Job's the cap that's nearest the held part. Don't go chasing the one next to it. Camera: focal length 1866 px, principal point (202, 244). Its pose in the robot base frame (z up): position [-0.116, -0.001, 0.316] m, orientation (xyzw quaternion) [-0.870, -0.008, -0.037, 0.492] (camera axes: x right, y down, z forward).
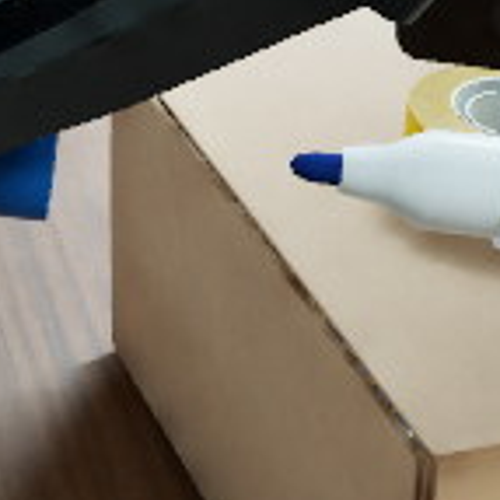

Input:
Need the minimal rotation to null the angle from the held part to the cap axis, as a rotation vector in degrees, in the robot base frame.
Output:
[0, 1, 0]
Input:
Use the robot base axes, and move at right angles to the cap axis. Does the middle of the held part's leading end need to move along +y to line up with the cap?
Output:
no
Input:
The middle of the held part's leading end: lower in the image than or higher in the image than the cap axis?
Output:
higher
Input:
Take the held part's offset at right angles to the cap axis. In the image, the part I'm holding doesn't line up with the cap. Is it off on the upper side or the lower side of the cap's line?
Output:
upper
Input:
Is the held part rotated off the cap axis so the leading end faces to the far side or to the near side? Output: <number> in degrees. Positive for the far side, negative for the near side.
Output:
0
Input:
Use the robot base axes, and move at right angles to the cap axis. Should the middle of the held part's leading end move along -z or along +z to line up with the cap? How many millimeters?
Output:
-z, 2.0 mm
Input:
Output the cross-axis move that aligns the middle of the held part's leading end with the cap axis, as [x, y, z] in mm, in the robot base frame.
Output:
[-0.2, -3.0, -2.0]
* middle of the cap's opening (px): (54, 161)
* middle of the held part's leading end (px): (289, 164)
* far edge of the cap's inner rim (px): (55, 160)
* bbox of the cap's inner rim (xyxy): [47, 107, 60, 214]
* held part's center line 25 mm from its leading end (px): (483, 185)
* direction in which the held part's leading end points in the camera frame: [-0.99, -0.11, -0.06]
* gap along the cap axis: 29.4 mm
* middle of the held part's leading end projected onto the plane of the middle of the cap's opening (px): (57, 135)
